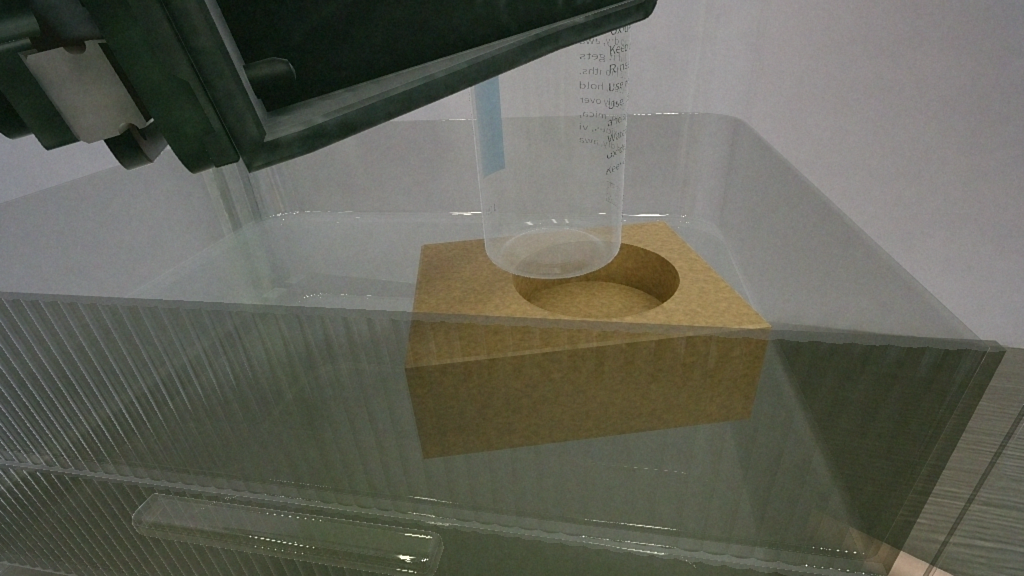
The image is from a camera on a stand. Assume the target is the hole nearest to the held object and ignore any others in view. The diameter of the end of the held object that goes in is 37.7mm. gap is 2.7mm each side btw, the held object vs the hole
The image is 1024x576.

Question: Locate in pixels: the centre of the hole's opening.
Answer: [593, 274]
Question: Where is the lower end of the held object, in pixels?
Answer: [552, 250]
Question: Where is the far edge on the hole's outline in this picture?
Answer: [590, 240]
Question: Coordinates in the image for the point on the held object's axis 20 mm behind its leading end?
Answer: [550, 181]
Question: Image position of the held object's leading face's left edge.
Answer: [488, 251]
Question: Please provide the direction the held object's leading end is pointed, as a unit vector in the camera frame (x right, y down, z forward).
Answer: [0.06, 0.86, 0.50]
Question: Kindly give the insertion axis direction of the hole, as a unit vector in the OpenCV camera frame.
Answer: [0.06, 0.87, 0.49]
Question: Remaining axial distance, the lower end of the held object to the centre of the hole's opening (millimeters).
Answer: 1.9 mm
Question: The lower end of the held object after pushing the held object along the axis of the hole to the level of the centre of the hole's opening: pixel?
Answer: [552, 256]
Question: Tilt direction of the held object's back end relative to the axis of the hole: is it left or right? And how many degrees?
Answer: 0 degrees
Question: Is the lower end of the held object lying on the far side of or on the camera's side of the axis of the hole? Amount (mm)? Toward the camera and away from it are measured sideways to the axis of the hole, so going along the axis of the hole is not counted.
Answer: 10.9 mm to the far side
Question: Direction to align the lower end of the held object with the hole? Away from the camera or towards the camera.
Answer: towards
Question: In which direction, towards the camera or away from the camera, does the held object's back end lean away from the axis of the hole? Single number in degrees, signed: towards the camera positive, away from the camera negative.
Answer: 1
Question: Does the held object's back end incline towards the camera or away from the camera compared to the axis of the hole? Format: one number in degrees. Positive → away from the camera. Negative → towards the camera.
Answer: -1
